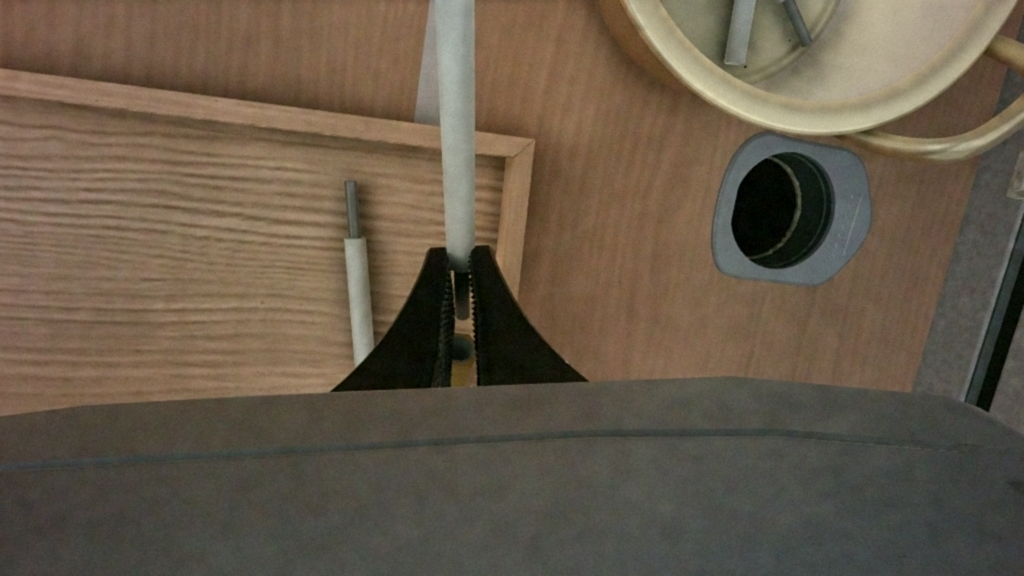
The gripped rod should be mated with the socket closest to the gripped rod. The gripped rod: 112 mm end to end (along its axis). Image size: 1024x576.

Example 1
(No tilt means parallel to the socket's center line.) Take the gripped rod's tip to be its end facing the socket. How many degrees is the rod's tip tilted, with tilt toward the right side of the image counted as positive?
12°

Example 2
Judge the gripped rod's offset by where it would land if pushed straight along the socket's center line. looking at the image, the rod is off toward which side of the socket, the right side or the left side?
the left side

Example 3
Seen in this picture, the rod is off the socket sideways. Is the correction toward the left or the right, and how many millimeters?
Toward the right, 1.7 mm

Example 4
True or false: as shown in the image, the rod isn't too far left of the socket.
False

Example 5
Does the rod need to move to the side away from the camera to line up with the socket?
Yes

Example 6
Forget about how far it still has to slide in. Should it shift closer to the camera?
No

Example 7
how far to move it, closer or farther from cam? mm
farther, 4.9 mm

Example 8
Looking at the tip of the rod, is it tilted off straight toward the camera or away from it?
Away

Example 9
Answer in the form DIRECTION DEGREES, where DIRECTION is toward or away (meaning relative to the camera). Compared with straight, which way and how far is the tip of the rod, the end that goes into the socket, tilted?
away 3
